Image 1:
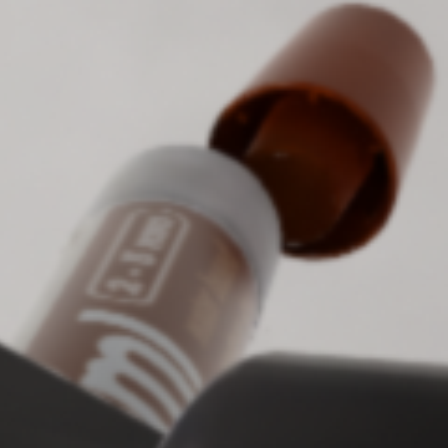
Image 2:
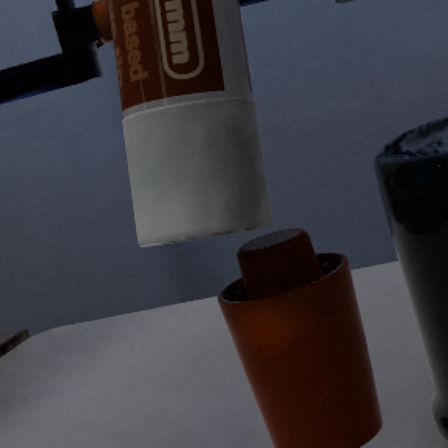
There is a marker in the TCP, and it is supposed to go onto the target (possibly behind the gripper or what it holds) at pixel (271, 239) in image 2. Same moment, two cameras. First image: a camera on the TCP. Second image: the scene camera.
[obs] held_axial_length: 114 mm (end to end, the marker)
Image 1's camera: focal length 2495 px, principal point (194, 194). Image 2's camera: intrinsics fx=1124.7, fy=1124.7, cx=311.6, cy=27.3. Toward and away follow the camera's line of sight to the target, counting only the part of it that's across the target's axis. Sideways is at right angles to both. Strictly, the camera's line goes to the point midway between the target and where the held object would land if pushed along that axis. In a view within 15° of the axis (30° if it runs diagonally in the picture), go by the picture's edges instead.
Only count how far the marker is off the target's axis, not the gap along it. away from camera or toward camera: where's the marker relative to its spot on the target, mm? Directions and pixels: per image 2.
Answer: toward camera, 4.0 mm

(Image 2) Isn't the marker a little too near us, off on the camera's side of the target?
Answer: Yes

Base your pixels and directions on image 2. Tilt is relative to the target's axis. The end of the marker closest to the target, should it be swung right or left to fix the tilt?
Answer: It should be swung right.

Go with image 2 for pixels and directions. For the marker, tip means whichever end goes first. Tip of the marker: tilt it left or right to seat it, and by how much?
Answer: Right by 8°

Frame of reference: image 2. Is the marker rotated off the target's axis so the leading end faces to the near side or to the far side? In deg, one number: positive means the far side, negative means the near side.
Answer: -12

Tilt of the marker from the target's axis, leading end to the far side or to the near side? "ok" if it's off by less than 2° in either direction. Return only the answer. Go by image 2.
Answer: Near side

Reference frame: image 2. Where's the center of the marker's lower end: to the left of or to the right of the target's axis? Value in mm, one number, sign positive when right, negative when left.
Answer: -7.9

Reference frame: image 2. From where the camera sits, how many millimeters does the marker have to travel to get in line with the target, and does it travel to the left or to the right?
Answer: 7.9 mm, to the right
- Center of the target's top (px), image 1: (284, 198)
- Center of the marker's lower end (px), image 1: (184, 236)
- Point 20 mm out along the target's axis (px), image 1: (218, 307)
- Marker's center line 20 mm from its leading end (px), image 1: (149, 310)
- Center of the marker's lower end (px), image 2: (206, 236)
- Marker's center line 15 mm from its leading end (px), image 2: (190, 121)
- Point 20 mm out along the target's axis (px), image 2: (228, 95)
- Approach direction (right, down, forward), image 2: [0.28, 0.96, 0.03]
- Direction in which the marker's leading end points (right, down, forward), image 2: [0.16, 0.97, -0.19]
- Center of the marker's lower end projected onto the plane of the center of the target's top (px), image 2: (214, 263)
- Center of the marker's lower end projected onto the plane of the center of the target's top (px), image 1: (196, 218)
